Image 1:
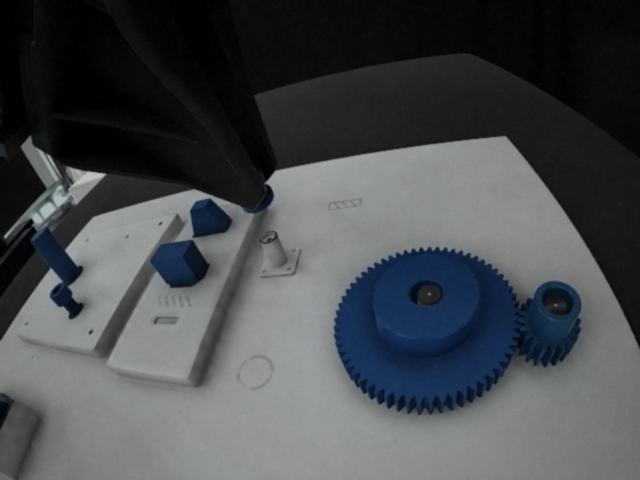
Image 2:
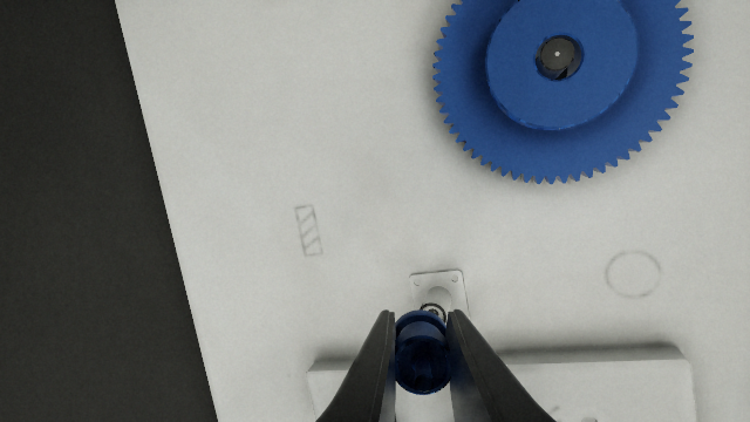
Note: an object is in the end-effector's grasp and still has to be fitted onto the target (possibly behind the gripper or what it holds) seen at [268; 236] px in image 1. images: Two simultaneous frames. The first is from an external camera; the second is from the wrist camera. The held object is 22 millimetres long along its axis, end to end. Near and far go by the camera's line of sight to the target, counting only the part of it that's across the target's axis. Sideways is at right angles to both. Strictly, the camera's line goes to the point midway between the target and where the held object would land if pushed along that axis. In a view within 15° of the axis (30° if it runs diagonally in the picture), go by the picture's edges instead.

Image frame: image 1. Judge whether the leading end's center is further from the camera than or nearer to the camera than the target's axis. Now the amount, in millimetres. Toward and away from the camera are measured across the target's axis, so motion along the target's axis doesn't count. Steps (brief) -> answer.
Image 1: leading end at [258, 200], target at [268, 236]
Image 2: leading end at [419, 337], target at [431, 317]
Let g be the gap along the axis, d the offset away from image 1's camera, and s the offset to the right in image 1
s ≈ 2.3 mm
In image 1 it looks 14.9 mm out along the axis: 0.83 g + 0.55 d - 0.01 s = 14.9
In image 2 it looks -1.1 mm across the axis (right is positive): -0.55 d - 0.84 s = -1.1
Solving: g = 19.0 mm, d = -1.5 mm
=> 1.5 mm nearer
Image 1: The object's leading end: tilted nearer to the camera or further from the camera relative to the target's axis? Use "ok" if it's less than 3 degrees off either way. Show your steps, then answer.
Leading end at [258, 200]
10 mm back along its center line: [248, 183]
If it were straight, that would be at [249, 180]
The difference has a component of 2.0 px nearer to the camera
At about 1.02 px/mm, that's 2.0 / 1.02 = 2.0 mm
Its rear end leans asin(2.0 / 10) = 12° that way, so its leading end points further from the camera
=> further
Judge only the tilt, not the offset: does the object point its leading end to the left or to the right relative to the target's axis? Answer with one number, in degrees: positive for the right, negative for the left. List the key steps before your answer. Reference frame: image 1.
Leading end at [258, 200]
10 mm back along its center line: [248, 183]
If it were straight, that would be at [249, 180]
The difference has a component of 2.4 px to the left
At about 2.56 px/mm, that's 2.4 / 2.56 = 0.9 mm
Its rear end leans asin(0.9 / 10) = 5° that way, so its leading end points to the right
=> 5
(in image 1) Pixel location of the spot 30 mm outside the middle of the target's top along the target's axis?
[242, 178]
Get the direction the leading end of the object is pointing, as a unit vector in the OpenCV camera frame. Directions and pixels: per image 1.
[0.27, 0.59, 0.76]
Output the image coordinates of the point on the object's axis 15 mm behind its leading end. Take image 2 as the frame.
[422, 366]
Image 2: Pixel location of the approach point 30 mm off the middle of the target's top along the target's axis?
[411, 371]
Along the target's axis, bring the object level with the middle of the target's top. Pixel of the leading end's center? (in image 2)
[431, 308]
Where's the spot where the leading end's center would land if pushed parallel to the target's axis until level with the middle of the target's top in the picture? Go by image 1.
[273, 236]
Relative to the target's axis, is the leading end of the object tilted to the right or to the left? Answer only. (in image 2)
left
